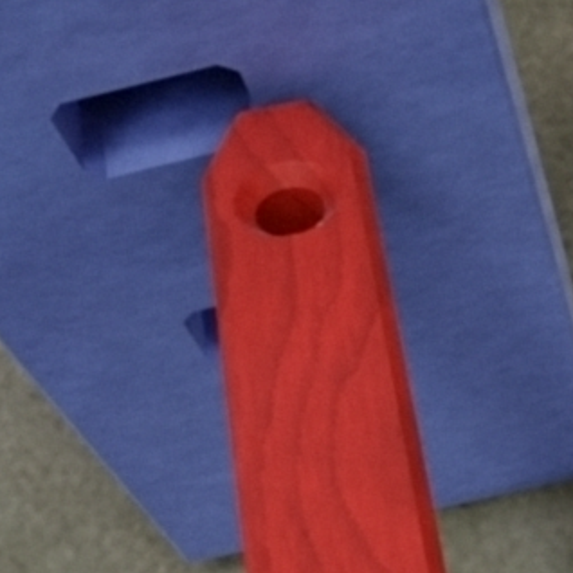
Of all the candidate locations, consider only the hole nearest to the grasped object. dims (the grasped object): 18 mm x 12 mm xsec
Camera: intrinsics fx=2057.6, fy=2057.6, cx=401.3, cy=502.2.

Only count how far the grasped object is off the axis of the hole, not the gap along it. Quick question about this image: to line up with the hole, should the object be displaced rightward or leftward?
It should be displaced leftward.
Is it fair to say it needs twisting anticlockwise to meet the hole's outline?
Yes
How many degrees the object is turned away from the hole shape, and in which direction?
7° clockwise
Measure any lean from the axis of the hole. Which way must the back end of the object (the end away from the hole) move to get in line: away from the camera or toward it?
Away from the camera
